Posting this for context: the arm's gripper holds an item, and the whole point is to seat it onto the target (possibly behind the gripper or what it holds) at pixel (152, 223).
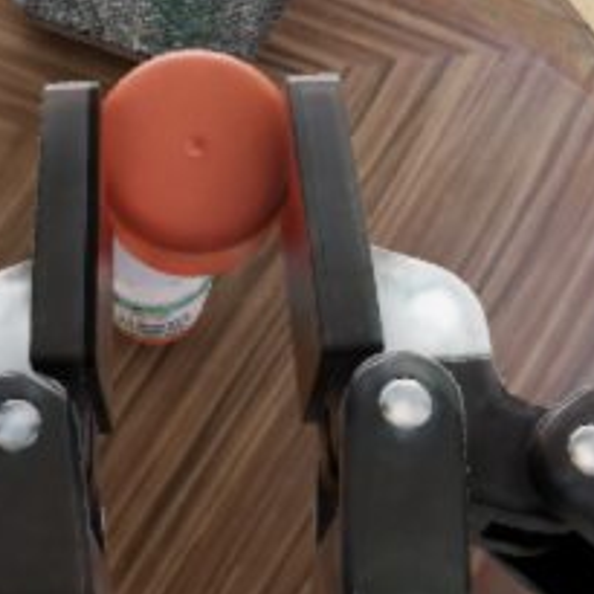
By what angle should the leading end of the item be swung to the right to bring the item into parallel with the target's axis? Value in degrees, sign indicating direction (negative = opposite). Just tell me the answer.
-1
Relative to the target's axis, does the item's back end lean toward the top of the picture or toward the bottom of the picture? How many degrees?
1 degree down
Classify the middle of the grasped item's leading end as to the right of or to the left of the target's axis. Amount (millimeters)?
5.8 mm right
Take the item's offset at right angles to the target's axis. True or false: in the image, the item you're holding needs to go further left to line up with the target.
True
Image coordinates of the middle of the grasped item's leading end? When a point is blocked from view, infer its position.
[191, 186]
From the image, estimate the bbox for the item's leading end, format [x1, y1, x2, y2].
[99, 99, 283, 277]
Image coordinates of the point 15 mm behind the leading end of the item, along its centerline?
[194, 159]
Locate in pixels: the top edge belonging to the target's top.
[152, 157]
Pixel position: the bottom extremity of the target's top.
[152, 290]
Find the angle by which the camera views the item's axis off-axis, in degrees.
13
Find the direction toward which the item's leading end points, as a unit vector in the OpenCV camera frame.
[0.00, 0.21, 0.98]
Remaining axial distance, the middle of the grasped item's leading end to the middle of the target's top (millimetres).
Unclear from nearly end-on: roughly 16 to 33 mm. A side view would help.
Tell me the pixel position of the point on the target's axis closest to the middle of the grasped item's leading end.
[151, 180]
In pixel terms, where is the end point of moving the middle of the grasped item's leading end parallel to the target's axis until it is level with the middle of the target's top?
[185, 228]
